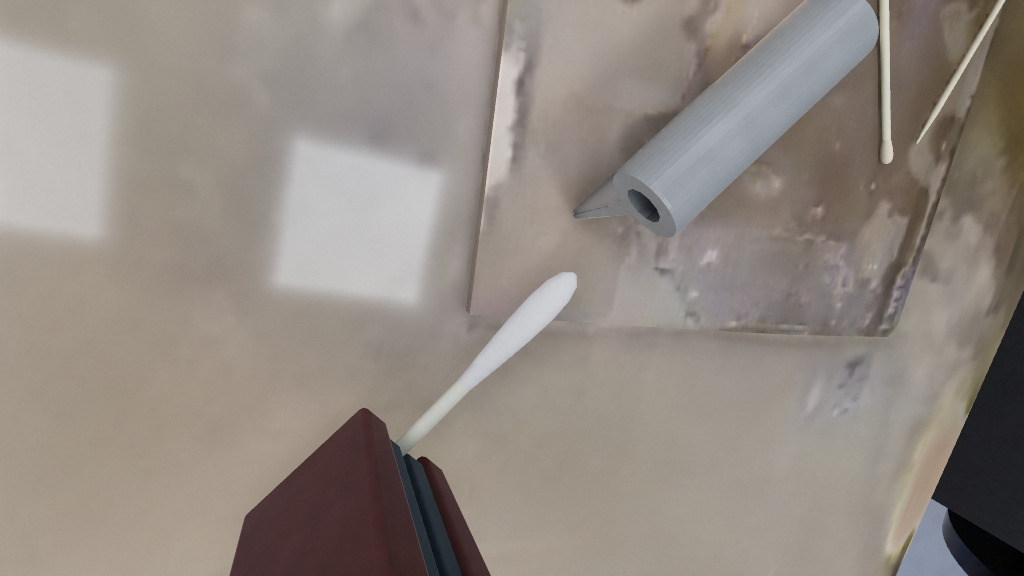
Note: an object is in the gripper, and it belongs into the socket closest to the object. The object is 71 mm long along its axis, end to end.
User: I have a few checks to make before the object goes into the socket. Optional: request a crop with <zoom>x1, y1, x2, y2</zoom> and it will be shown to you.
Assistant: <zoom>410, 90, 720, 400</zoom>
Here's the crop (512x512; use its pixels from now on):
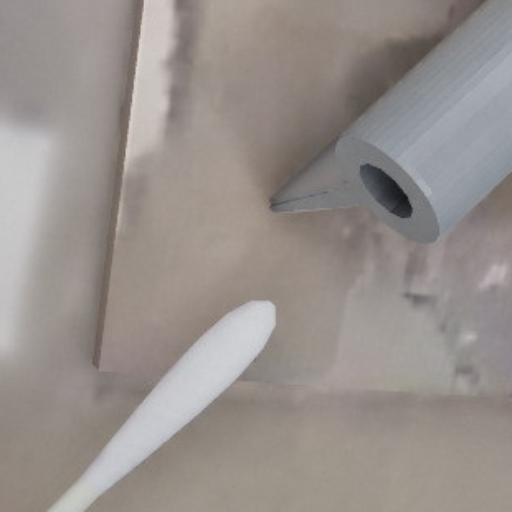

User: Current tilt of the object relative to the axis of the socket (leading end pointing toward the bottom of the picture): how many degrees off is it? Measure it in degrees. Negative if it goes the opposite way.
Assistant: -2.2

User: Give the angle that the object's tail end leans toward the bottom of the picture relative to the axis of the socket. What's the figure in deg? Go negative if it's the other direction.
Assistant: +2.2

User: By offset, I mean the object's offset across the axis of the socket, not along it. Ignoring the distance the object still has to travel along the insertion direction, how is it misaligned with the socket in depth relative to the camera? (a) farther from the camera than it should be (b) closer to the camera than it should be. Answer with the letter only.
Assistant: a

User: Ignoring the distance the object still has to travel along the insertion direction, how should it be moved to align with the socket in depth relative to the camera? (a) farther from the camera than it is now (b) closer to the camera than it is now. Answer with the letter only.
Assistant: b

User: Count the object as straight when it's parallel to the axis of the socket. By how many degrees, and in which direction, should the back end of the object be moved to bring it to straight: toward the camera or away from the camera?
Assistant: 3.8°, away from the camera

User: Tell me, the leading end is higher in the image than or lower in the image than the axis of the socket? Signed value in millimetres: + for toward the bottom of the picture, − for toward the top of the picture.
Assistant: +0.5

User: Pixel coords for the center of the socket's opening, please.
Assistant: (385, 191)

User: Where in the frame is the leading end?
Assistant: (271, 304)

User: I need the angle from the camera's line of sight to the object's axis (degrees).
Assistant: 75.4 deg

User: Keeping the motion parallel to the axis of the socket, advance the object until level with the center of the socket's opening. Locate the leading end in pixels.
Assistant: (382, 201)

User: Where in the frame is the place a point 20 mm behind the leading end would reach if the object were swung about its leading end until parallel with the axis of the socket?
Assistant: (105, 458)
